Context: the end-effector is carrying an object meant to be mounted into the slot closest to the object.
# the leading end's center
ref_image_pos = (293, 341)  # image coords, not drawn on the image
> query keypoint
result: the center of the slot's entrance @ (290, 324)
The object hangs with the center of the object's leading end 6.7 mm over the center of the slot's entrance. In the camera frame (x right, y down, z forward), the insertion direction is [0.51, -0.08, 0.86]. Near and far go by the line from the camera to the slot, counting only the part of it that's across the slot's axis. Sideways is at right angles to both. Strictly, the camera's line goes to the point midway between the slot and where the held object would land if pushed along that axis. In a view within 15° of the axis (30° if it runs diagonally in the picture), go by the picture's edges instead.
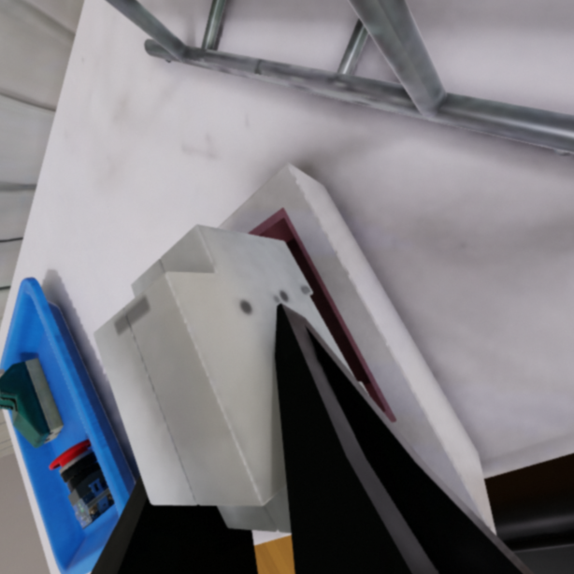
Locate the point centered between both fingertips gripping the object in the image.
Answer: (251, 342)

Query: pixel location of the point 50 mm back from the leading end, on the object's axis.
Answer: (169, 423)

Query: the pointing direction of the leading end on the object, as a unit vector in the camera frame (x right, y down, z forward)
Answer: [0.50, -0.10, 0.86]

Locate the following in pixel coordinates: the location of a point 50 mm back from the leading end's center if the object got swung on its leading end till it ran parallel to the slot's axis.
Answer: (166, 417)

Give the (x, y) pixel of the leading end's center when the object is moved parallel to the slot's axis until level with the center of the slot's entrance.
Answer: (302, 336)

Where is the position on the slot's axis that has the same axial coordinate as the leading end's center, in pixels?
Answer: (281, 328)

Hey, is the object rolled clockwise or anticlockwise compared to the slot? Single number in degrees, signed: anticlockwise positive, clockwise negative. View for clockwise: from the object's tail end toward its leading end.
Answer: 1.3

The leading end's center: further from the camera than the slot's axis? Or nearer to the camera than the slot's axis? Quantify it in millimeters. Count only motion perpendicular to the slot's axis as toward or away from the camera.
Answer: Nearer, 2 mm

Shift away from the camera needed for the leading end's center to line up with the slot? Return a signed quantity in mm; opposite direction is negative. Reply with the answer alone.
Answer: 2

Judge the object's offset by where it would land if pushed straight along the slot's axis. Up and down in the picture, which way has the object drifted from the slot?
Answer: Down

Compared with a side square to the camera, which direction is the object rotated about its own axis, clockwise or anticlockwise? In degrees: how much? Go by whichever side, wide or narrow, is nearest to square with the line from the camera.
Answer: Clockwise, 5.5°

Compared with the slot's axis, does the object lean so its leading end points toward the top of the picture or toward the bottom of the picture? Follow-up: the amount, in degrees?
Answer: Up, 1.3°

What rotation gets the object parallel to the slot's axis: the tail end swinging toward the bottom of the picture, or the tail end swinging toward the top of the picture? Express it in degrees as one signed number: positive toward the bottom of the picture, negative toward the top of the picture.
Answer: -1.3

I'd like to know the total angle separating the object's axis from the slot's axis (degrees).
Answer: 1.3°
